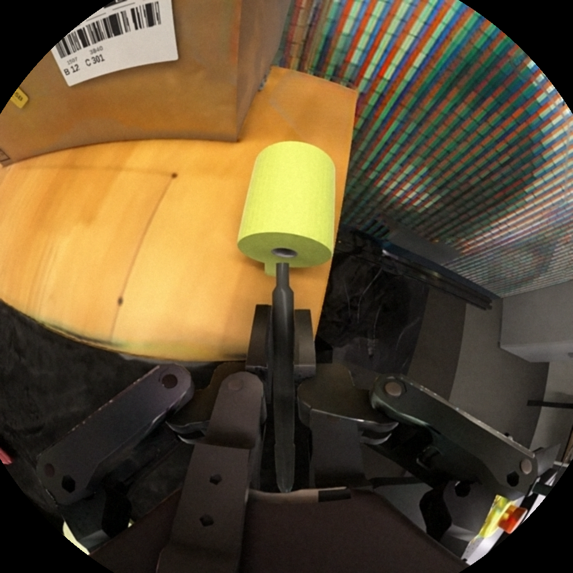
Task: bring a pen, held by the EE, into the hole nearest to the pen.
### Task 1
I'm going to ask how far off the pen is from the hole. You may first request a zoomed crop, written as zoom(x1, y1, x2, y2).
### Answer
zoom(210, 220, 320, 330)
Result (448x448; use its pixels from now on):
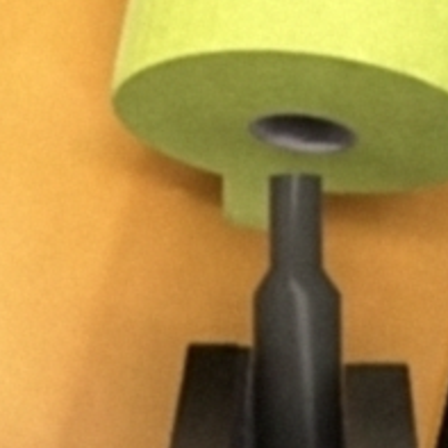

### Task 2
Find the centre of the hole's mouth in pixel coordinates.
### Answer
x=303, y=134

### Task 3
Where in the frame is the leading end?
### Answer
x=295, y=176

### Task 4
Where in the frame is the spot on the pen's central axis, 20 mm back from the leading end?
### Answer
x=296, y=358

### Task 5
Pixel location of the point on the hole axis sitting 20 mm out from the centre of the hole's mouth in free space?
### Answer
x=282, y=308

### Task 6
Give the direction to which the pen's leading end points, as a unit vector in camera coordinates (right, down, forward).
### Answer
[-0.01, -1.00, 0.01]

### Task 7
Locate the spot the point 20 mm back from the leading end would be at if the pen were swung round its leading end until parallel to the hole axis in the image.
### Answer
x=273, y=356

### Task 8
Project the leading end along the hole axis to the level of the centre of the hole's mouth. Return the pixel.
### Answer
x=300, y=131

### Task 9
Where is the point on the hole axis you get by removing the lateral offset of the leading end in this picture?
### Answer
x=297, y=178

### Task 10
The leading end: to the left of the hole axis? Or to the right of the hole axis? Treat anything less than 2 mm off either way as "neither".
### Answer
neither

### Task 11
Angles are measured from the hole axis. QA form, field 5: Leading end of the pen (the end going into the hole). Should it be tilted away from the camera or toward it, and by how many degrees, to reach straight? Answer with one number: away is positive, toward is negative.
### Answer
11°

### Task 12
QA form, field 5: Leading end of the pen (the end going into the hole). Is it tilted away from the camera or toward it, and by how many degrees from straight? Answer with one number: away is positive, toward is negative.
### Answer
-11°

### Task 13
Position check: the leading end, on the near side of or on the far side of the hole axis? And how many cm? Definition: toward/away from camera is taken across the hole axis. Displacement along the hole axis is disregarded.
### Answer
0.06 cm to the near side

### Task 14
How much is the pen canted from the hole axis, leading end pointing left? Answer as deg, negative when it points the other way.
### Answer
7
